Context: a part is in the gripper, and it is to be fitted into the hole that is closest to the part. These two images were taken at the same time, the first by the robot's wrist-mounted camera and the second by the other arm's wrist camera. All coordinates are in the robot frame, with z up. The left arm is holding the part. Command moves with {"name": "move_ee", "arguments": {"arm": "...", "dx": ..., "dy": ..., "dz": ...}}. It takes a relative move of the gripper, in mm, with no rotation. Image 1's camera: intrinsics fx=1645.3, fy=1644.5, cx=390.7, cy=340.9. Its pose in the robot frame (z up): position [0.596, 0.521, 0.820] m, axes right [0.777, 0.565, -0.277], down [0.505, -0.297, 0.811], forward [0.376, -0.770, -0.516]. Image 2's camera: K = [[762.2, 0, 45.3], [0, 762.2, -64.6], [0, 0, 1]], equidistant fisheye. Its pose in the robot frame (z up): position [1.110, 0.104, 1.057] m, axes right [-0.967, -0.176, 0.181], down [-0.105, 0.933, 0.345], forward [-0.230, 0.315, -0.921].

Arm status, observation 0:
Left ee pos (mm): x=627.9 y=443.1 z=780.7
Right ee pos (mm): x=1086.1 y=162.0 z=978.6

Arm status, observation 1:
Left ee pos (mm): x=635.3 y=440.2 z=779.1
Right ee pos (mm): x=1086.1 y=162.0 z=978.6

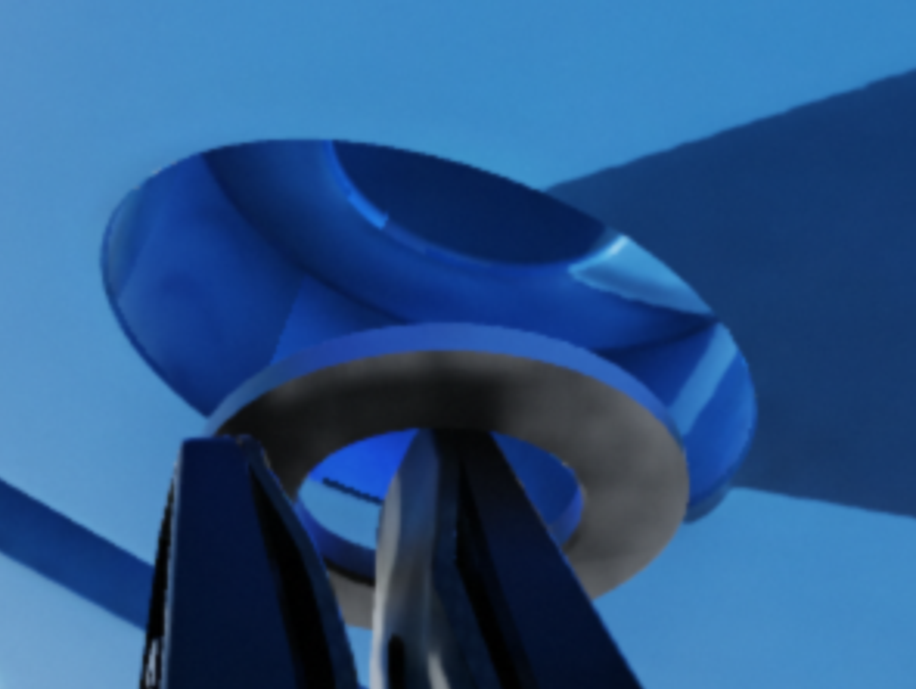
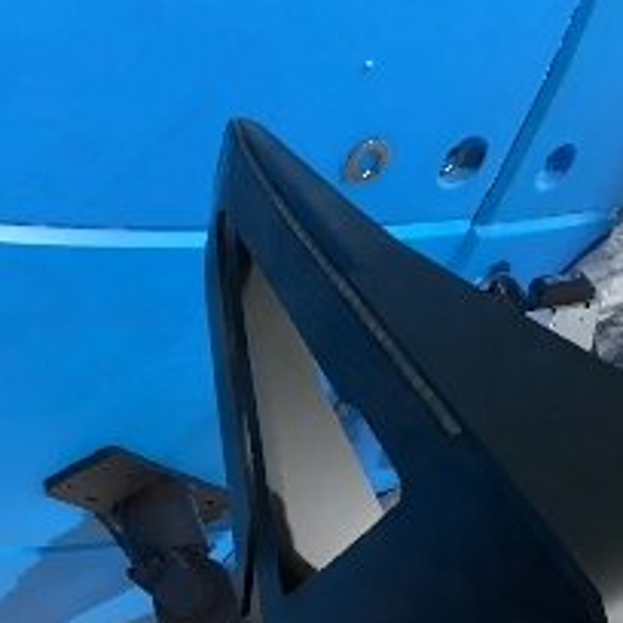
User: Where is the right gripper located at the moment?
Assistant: x=1086.1 y=162.0 z=978.6
